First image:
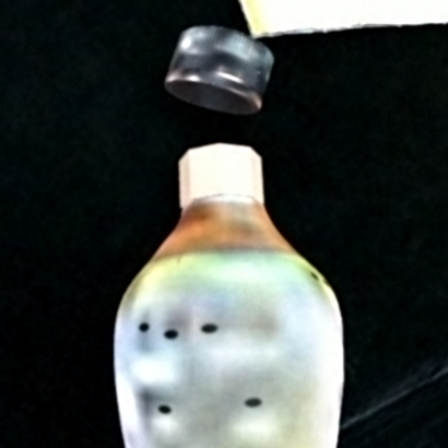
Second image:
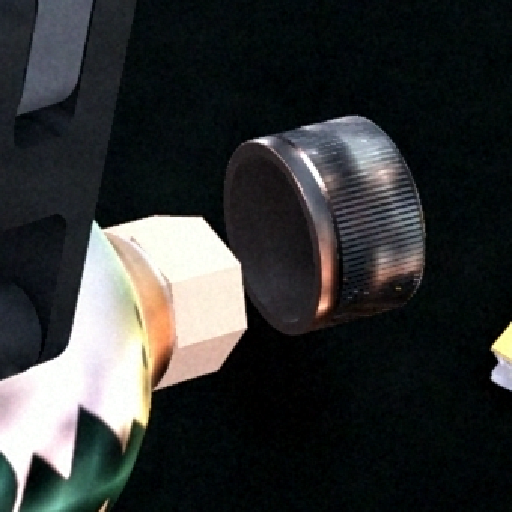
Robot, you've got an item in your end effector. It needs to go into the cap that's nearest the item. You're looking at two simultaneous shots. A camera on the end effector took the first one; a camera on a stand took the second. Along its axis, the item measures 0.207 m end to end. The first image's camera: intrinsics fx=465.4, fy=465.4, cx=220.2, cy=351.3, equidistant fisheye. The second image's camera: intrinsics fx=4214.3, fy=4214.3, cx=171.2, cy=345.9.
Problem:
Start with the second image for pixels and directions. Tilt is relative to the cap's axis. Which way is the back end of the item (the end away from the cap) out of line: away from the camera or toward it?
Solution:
Toward it
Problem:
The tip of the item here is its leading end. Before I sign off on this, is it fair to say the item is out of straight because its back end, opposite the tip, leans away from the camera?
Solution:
No
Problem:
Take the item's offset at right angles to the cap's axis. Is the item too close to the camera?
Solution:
Yes.
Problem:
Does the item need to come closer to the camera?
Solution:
No.
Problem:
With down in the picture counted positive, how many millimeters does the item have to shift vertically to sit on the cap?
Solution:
-5 mm
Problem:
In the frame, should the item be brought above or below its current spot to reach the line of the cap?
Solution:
Above
